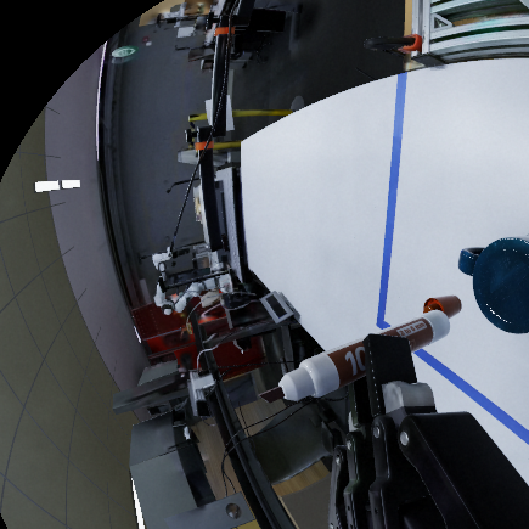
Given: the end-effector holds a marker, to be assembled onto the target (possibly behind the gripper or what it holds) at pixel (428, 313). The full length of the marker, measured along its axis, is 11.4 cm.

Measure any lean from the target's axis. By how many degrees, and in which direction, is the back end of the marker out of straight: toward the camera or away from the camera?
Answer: 5°, toward the camera
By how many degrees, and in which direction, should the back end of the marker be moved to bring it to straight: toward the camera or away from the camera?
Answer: 5°, away from the camera
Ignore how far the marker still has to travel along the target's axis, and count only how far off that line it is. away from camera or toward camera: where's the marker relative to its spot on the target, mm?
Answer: toward camera, 8.9 mm
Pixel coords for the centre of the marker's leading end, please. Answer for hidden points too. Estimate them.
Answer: (438, 323)
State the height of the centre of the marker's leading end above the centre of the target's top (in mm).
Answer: 3.4
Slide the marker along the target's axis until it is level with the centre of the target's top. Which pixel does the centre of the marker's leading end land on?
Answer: (441, 322)
